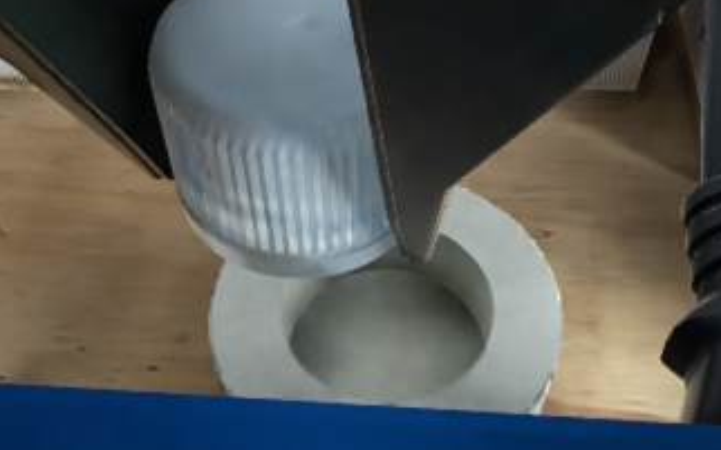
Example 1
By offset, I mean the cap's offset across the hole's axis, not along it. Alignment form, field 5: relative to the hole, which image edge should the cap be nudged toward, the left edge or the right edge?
Right edge

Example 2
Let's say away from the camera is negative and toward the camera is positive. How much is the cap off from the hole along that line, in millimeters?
-2.1 mm

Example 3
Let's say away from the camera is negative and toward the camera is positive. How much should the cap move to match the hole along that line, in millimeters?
+2.1 mm
